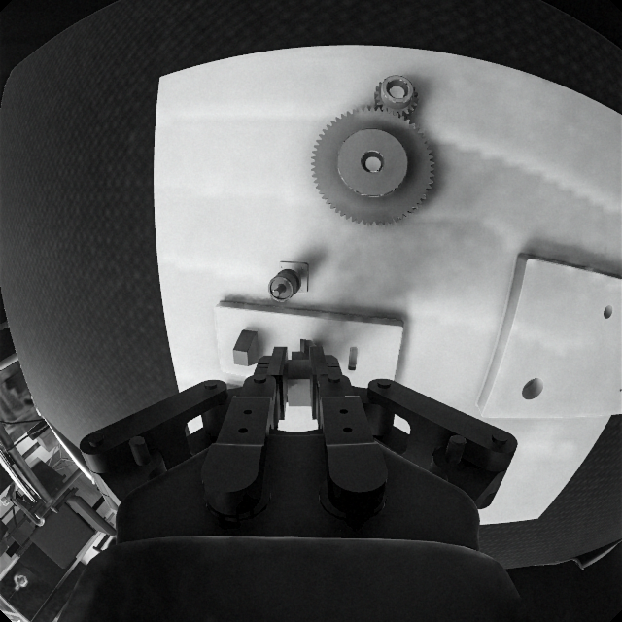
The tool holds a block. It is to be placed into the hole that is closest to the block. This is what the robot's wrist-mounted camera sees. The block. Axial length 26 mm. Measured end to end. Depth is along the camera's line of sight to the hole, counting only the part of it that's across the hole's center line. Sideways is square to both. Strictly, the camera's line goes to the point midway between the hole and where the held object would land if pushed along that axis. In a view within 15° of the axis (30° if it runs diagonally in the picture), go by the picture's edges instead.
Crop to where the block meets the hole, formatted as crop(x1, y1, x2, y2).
crop(240, 300, 340, 400)
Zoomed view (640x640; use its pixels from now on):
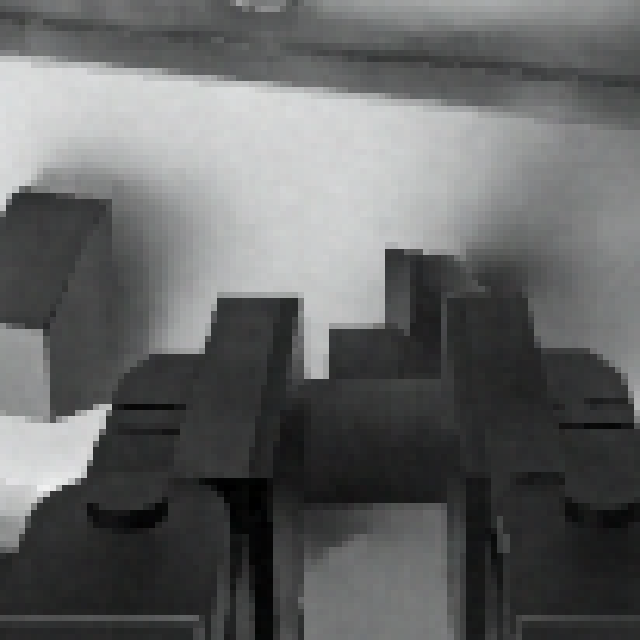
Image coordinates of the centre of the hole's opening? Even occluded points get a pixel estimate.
(436, 341)
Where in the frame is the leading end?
(377, 395)
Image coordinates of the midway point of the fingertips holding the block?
(373, 440)
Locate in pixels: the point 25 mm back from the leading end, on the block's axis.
(377, 587)
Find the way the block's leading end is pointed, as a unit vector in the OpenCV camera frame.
[-0.03, -0.50, 0.86]
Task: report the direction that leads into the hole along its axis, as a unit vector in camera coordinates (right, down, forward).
[0.21, -0.35, 0.92]
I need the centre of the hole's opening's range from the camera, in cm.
18.1 cm
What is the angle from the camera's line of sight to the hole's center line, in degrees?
31.3 degrees
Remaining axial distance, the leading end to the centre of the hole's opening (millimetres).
6 mm
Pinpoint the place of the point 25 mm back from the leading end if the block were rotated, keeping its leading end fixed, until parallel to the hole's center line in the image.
(303, 545)
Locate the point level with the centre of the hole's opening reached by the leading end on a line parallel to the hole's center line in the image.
(393, 363)
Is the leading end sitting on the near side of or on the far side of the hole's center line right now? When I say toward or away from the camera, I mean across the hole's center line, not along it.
Far side
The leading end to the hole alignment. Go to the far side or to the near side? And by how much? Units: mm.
Near side, 4 mm
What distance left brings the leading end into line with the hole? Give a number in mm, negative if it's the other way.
-3
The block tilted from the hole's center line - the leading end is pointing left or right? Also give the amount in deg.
Left, 16.3 degrees
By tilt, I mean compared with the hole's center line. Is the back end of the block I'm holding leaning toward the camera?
No.
